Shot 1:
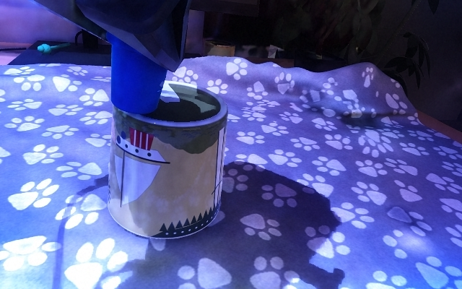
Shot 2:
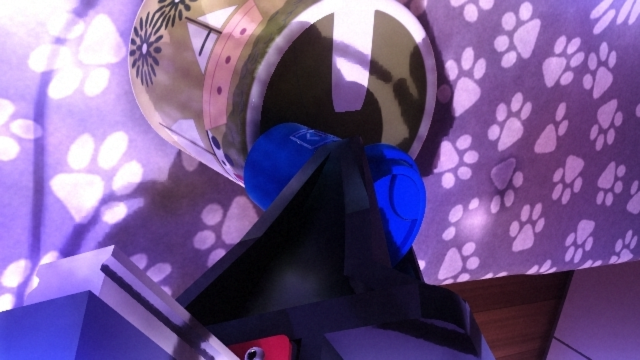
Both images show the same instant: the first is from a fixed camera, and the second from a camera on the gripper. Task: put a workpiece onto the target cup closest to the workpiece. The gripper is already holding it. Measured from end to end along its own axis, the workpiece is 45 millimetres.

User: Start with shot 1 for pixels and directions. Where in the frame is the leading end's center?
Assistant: (134, 104)
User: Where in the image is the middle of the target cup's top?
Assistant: (172, 101)
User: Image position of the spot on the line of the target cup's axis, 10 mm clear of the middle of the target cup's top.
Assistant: (173, 87)
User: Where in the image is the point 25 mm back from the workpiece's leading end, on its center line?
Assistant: (140, 64)
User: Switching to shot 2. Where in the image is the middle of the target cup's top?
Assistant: (349, 110)
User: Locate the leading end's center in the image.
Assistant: (278, 164)
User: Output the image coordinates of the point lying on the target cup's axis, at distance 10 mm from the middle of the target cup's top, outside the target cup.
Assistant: (367, 118)
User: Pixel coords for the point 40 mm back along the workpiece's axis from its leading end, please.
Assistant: (370, 217)
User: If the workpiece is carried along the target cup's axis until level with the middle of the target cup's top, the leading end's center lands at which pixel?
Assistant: (271, 159)
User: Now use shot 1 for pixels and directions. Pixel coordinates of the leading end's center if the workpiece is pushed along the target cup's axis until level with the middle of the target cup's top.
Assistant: (134, 111)
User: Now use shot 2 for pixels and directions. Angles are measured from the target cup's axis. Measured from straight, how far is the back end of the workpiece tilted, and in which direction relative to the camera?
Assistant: 8°, away from the camera
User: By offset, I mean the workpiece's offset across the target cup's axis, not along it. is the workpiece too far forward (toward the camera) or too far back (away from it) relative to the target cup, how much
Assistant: too far forward, 18.7 mm
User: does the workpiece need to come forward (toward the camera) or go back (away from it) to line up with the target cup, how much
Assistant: back, 18.7 mm
